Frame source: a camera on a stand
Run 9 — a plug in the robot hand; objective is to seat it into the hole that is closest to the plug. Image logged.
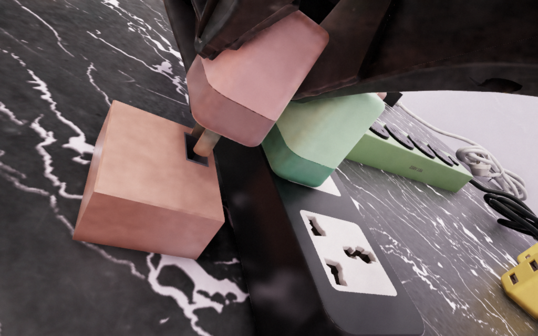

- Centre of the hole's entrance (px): (196, 148)
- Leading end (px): (198, 145)
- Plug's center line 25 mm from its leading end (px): (230, 93)
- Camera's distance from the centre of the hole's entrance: 13.8 cm
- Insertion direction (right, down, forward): [-0.54, 0.71, 0.46]
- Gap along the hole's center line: 1.6 mm
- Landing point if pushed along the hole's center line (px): (196, 149)
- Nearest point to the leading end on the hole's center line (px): (197, 145)
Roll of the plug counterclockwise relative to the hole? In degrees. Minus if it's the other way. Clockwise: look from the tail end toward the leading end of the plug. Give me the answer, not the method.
-2
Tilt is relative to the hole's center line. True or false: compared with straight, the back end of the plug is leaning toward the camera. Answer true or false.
false
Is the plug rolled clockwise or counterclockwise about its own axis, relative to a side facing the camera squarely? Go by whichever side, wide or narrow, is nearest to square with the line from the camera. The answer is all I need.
Counterclockwise
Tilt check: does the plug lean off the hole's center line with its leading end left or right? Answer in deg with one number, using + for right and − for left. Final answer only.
-1
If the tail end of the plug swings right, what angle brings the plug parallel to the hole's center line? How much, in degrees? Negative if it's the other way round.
-1
